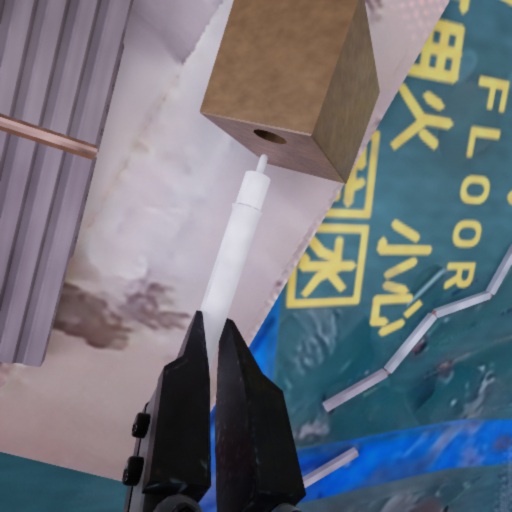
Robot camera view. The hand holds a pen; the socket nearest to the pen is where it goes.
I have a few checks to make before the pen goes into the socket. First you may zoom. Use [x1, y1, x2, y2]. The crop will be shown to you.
[190, 90, 340, 240]
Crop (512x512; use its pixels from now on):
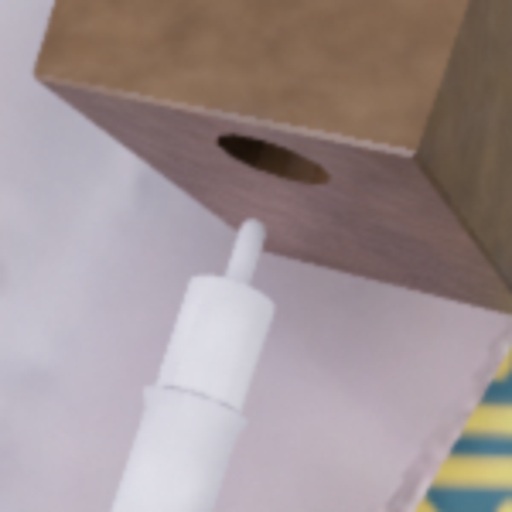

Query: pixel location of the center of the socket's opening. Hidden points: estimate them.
(273, 160)

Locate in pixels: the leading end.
(256, 220)

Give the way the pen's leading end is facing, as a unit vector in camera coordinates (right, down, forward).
[0.31, -0.95, 0.05]

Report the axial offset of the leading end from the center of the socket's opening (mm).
5.3

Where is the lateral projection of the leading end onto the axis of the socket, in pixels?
(256, 210)

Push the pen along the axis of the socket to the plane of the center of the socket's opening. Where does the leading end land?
(272, 172)

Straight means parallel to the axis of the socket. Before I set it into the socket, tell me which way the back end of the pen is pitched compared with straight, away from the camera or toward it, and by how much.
Toward the camera by 9°

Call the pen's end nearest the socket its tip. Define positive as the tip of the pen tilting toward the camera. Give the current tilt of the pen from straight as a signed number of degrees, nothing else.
-9

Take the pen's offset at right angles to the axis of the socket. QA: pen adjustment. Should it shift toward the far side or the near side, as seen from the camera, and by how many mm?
Near side, 5.0 mm
